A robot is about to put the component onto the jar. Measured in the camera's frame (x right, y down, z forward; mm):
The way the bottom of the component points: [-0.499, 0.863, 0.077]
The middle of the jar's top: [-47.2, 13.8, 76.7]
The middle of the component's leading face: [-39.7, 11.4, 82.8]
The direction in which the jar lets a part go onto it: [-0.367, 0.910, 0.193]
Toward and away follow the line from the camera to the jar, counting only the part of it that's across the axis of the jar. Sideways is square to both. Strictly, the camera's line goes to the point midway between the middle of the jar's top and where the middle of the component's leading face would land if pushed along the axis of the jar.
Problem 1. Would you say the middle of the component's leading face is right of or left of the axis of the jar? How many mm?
8.4 mm right
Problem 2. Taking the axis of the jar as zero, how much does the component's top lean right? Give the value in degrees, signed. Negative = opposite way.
10
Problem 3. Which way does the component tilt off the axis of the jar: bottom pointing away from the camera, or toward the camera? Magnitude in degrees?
2° toward
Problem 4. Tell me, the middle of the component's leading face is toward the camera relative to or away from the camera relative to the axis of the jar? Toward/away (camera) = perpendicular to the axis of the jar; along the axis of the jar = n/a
away
